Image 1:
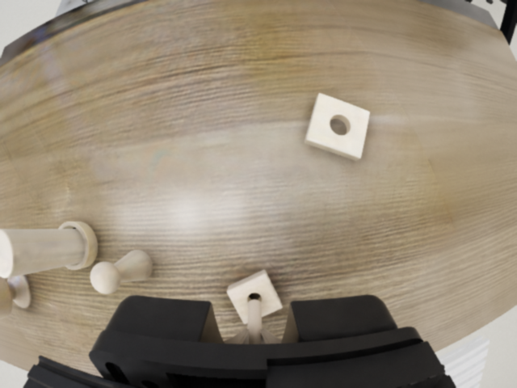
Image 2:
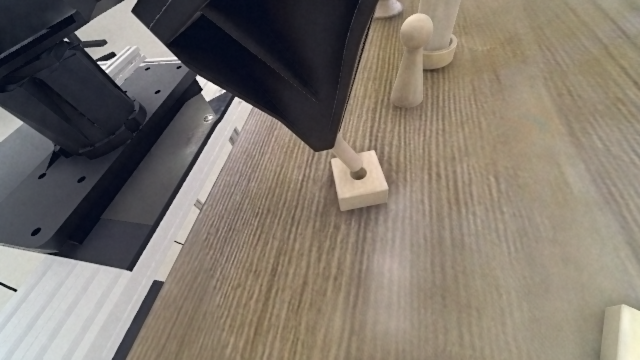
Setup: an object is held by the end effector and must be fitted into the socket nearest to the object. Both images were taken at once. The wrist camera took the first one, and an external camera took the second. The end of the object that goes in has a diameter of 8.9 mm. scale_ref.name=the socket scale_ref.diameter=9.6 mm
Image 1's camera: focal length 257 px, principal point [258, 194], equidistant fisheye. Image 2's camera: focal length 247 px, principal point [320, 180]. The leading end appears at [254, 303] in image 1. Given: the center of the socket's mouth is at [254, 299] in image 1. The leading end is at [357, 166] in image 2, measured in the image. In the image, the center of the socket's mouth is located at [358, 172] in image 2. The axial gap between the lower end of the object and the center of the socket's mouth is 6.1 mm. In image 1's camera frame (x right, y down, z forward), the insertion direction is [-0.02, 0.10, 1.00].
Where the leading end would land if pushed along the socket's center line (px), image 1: [254, 300]
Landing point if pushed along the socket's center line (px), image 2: [357, 172]
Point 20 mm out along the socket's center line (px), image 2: [356, 150]
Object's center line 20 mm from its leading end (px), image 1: [254, 327]
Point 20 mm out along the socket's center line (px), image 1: [254, 309]

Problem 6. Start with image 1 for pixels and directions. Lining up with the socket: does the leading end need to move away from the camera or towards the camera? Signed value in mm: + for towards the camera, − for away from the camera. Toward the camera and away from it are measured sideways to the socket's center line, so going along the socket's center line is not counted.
+0.4

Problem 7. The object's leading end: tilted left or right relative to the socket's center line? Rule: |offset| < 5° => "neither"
neither

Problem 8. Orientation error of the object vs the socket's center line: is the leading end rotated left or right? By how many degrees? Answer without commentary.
2° right
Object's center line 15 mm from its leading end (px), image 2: [341, 149]

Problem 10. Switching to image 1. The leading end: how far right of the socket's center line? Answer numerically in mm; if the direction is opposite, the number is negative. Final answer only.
-0.1

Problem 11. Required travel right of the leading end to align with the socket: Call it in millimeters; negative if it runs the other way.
+0.1

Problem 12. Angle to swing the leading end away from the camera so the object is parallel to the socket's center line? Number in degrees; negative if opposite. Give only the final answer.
+33

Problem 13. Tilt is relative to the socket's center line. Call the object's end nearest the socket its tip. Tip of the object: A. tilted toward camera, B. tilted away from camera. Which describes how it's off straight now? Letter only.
A

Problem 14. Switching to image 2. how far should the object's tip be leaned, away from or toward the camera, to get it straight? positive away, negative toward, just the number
+11°

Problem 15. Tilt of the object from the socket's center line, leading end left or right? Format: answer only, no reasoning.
Right

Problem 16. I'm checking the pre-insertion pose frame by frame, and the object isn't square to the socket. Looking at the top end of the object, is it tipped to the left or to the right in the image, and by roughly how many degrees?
To the left, about 31°
